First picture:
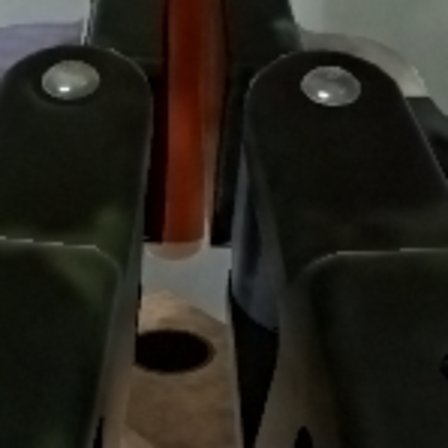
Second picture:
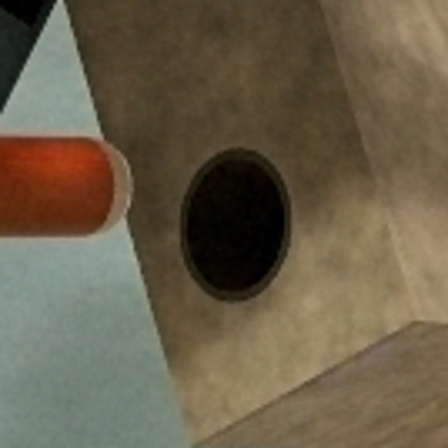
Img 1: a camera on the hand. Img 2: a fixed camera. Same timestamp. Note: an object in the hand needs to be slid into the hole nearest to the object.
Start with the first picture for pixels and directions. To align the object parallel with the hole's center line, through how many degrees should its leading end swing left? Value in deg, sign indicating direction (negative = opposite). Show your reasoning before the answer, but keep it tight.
Leading end at (172, 251)
20 mm back along its center line: (180, 103)
If it were straight, that would be at (178, 105)
The difference has a component of 1.7 px right
At about 7.88 px/mm, that's 1.7 / 7.88 = 0.2 mm
Its tail end leans asin(0.2 / 20) = 1° that way, so its leading end points left
Final answer: -1
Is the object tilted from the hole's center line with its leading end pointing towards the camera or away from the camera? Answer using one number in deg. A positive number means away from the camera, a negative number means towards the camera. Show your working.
If it were straight, the object would be seen about 66° from end-on
It's seen about 70° from end-on
Its tail end leans 70 - 66 = 4° away from the camera, so its leading end points towards the camera
Final answer: -4
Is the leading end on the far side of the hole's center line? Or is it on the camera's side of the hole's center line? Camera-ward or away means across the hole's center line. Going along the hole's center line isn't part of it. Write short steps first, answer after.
The first picture: leading end at (172, 251), hole at (168, 350)
The second picture: leading end at (102, 187), hole at (234, 225)
Let g be the gap along the axis, d the offset away from the first picture's camera, and s the offset to the right in the first picture
s ≈ -0.2 mm
In the first picture it looks 13.2 mm out along the axis: 0.86 g + 0.51 d = 13.2
In the second picture it looks -2.2 mm across the axis (down is positive): 0.98 d - 0.21 s = -2.2
Solving: g = 16.7 mm, d = -2.3 mm
Final answer: Camera's side
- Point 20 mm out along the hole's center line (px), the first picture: (175, 222)
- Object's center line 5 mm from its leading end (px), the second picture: (57, 187)
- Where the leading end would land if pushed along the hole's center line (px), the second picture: (242, 199)
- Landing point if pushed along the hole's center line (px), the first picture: (166, 358)
